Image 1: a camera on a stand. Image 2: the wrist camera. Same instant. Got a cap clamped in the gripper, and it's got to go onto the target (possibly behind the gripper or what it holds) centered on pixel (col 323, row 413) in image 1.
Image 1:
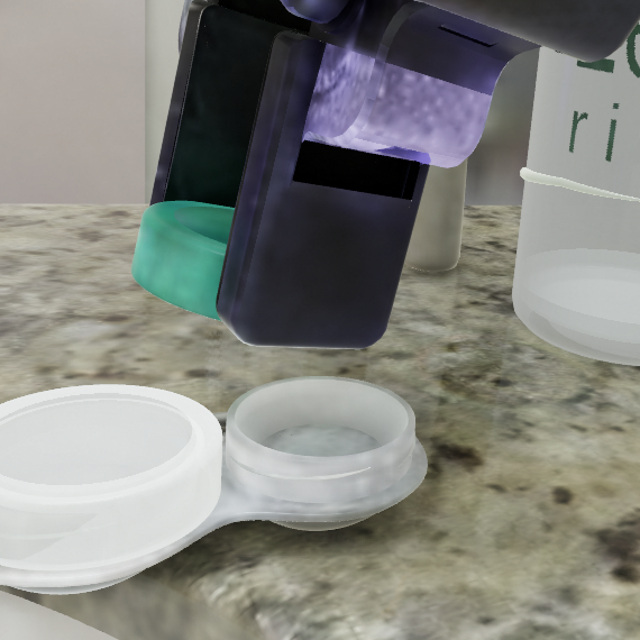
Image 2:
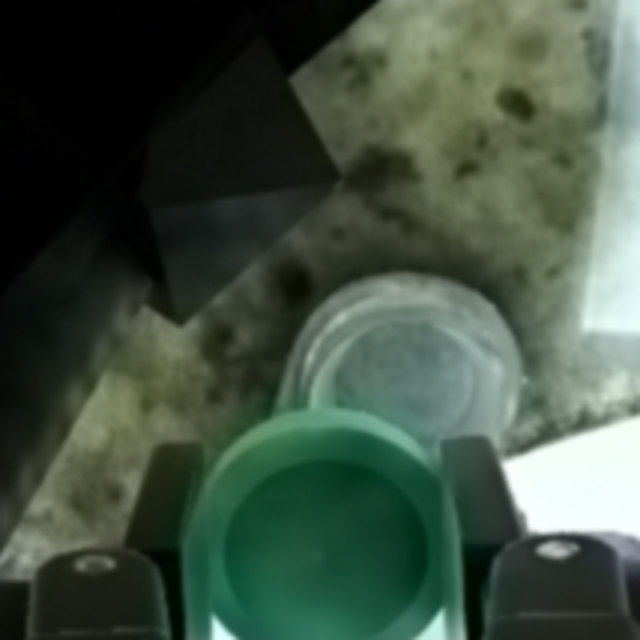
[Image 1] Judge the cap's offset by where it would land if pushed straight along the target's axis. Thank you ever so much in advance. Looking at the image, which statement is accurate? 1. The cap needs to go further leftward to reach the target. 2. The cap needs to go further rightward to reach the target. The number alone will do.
2

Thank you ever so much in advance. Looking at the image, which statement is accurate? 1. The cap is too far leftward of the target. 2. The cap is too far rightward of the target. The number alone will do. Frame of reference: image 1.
1

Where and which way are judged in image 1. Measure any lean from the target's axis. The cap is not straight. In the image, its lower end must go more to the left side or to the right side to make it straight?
right

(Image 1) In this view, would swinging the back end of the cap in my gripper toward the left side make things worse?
No

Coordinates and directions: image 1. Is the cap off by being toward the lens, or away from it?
Away from the lens, 6.4 mm.

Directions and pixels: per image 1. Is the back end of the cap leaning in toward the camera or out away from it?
away

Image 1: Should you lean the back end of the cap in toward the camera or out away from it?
toward
